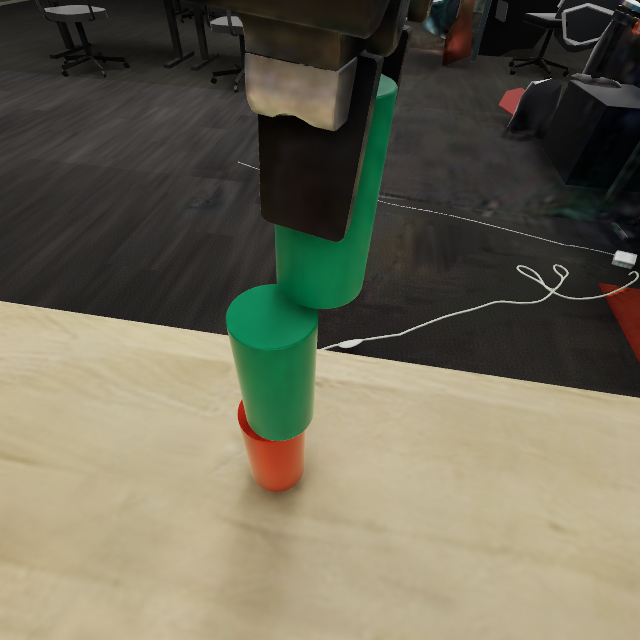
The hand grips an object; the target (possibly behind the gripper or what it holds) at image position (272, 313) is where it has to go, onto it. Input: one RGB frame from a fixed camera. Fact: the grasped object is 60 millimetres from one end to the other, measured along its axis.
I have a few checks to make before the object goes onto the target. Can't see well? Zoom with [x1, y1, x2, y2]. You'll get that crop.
[160, 140, 490, 470]
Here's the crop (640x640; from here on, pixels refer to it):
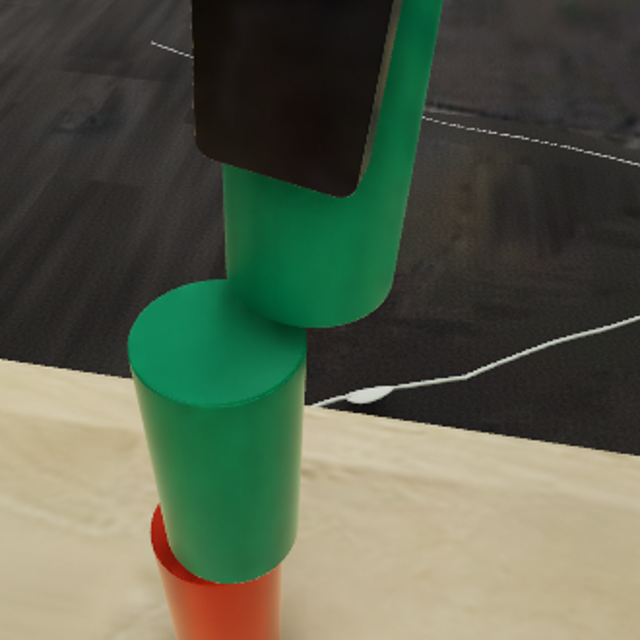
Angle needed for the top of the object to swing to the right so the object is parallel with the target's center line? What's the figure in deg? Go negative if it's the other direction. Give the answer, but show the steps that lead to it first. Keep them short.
Leading end at (309, 271)
10 mm back along its center line: (313, 225)
If it were straight, that would be at (311, 225)
The difference has a component of 1.5 px to the right
At about 5.97 px/mm, that's 1.5 / 5.97 = 0.3 mm
Its top leans asin(0.3 / 10) = 2° that way, so its leading end points to the left
Answer: -2
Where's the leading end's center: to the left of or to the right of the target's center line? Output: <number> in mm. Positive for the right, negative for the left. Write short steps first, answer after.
Leading end at (309, 271), target at (217, 336)
Gap along the axis ≈ 1.9 mm
Pushed straight on, it lands at (309, 279)
Its miss has a component of 92.7 px to the right
Scale that way ≈ 5.83 px/mm
Offset = 92.7 / 5.83 = 15.9 mm
Answer: +15.9
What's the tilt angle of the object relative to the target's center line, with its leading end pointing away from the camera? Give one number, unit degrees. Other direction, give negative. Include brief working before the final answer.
Leading end at (309, 271)
10 mm back along its center line: (313, 225)
If it were straight, that would be at (311, 225)
The difference has a component of 0.3 px further from the camera
At about 3.67 px/mm, that's 0.3 / 3.67 = 0.1 mm
Its top leans asin(0.1 / 10) = 1° that way, so its leading end points nearer to the camera
Answer: -1
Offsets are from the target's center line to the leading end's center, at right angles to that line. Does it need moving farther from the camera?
No.
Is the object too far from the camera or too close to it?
Too far from the camera, by 13.9 mm.
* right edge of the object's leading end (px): (391, 272)
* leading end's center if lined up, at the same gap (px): (217, 328)
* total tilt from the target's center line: 2 degrees
